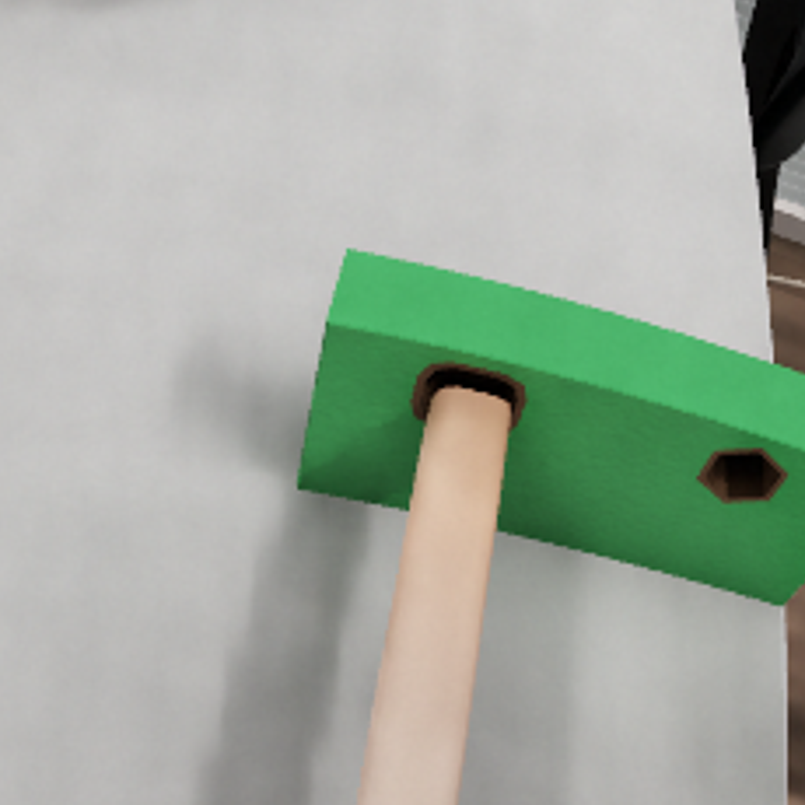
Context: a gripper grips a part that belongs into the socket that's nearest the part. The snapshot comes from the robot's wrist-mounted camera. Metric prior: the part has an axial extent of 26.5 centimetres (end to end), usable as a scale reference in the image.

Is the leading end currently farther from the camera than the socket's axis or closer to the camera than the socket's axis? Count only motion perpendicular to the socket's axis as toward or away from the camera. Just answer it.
Farther

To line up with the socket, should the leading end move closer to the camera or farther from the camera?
Closer

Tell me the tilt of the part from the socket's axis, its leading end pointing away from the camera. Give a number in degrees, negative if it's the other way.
1

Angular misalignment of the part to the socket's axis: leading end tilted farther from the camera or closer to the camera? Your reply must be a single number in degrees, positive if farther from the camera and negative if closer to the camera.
1

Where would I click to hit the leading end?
(469, 414)

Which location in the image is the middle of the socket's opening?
(468, 400)

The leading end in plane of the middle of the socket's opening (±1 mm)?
Yes

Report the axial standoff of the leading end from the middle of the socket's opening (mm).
0 mm

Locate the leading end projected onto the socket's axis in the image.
(467, 402)

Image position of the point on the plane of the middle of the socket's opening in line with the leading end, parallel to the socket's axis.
(469, 412)

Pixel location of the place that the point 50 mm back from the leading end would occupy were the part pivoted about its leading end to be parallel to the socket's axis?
(433, 661)
